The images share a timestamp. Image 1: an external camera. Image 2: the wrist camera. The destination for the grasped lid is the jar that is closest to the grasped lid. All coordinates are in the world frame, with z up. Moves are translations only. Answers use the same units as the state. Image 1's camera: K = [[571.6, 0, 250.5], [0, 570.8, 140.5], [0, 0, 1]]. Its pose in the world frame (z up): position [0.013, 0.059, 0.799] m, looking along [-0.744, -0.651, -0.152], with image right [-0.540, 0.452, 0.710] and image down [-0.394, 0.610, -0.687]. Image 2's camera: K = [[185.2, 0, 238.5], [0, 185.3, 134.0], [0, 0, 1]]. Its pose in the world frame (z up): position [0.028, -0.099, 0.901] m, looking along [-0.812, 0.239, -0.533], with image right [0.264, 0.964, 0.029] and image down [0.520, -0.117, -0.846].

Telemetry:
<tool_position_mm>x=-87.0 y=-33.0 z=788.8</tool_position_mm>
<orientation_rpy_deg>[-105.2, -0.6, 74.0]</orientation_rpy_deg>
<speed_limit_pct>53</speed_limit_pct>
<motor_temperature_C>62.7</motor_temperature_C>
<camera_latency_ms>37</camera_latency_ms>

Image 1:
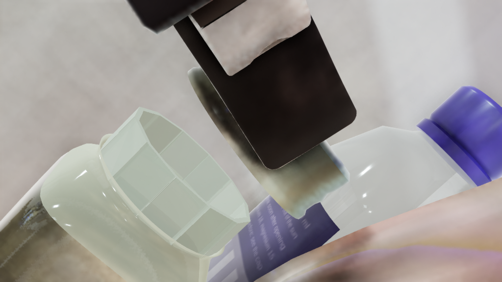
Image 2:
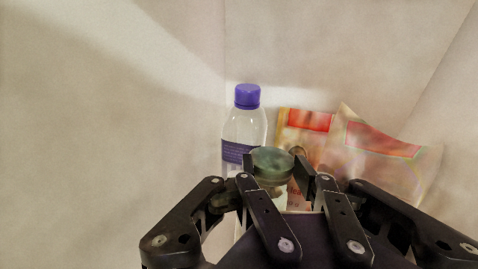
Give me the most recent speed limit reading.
53%
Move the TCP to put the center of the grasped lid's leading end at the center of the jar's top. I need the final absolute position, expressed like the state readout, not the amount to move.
x=-82.3 y=-35.7 z=776.8
